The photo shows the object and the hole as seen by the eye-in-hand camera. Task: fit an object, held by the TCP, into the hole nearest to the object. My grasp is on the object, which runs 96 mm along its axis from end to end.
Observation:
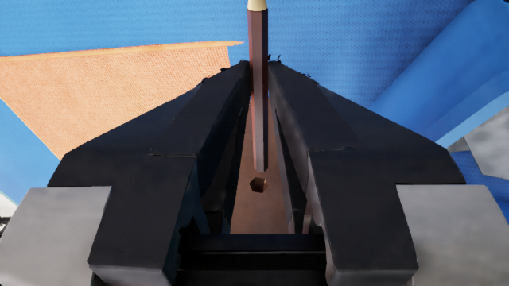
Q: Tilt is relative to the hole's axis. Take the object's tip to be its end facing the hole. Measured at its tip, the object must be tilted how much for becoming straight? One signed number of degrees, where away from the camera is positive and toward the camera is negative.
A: +6°
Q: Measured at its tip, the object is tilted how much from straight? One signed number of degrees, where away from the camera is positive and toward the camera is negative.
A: -6°
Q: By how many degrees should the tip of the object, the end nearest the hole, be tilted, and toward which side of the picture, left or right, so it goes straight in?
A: 5° to the left
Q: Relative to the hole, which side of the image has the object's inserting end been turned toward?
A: Right
